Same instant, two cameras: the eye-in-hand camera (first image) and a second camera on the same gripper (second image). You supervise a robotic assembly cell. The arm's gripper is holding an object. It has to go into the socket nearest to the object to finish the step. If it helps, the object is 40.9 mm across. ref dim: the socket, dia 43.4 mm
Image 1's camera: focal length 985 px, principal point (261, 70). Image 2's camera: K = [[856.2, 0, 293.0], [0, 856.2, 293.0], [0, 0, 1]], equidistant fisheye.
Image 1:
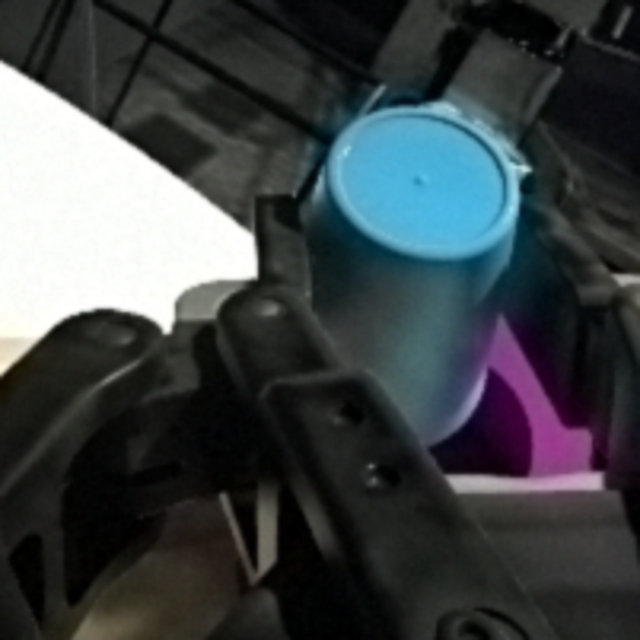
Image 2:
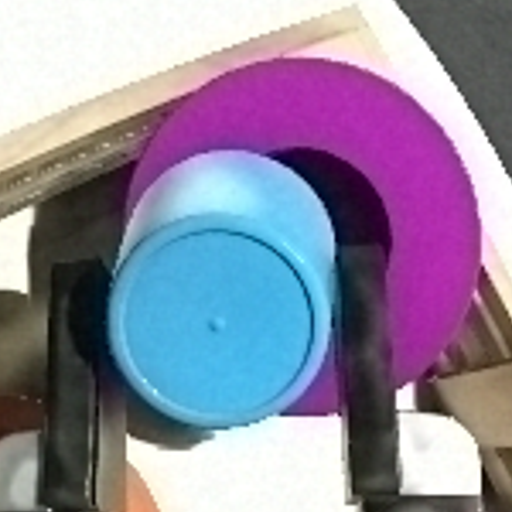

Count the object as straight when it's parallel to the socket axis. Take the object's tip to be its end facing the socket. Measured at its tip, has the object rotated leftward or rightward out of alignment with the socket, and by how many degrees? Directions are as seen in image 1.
Leftward, 9.3°
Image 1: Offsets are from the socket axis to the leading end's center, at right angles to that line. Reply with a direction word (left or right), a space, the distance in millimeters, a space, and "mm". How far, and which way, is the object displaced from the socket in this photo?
left 9 mm
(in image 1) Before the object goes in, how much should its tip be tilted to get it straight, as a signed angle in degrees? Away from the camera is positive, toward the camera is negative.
-2.5°
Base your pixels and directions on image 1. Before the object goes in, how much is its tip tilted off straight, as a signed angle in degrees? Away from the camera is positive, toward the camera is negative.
+2.5°
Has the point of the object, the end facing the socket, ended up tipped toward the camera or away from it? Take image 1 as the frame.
Away from it
